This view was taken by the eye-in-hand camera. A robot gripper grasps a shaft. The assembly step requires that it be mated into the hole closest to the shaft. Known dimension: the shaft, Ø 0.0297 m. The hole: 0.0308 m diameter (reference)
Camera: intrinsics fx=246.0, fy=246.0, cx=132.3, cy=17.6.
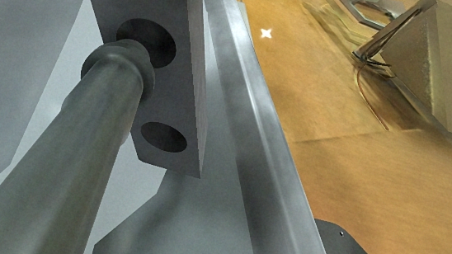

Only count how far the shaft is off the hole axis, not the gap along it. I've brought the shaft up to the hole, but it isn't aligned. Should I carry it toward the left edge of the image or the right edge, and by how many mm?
The right edge, 3.7 mm

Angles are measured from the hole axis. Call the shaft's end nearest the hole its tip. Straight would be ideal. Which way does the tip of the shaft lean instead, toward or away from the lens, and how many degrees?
Away from the lens, 23°

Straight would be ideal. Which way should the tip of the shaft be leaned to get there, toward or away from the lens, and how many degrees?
Toward the lens, 23°

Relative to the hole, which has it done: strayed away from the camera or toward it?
away
